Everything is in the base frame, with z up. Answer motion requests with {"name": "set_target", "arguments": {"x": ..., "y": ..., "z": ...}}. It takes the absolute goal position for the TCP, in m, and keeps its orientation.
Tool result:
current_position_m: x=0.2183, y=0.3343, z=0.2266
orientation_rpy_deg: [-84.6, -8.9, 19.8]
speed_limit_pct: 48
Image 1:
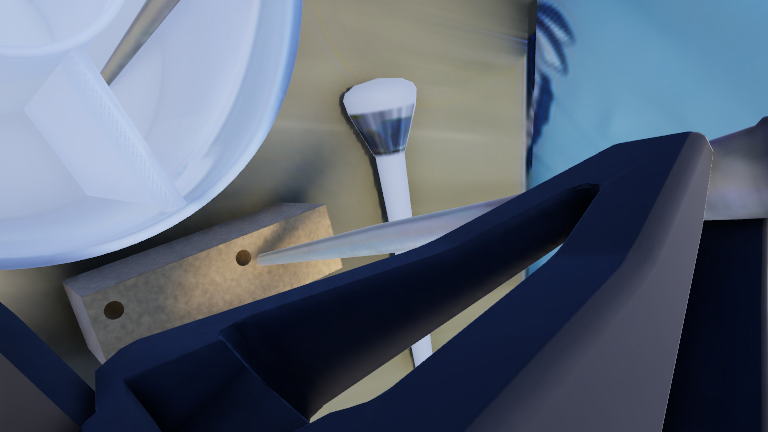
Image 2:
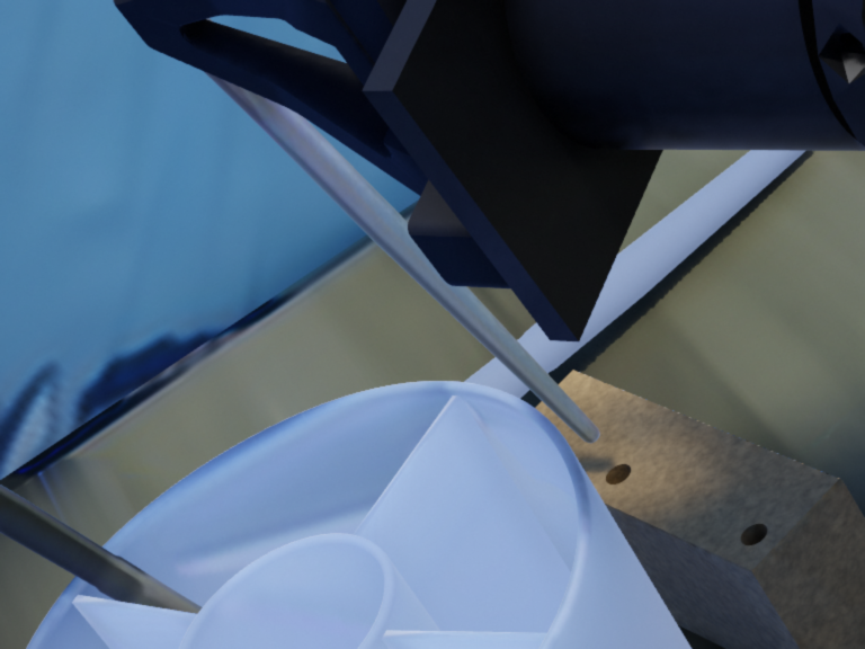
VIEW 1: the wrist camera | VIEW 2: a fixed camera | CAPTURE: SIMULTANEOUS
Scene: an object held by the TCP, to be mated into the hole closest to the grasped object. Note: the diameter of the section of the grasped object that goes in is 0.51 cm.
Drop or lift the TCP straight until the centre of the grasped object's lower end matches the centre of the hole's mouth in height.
{"name": "set_target", "arguments": {"x": 0.2183, "y": 0.3343, "z": 0.2173}}
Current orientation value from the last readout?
[-84.6, -8.9, 19.8]
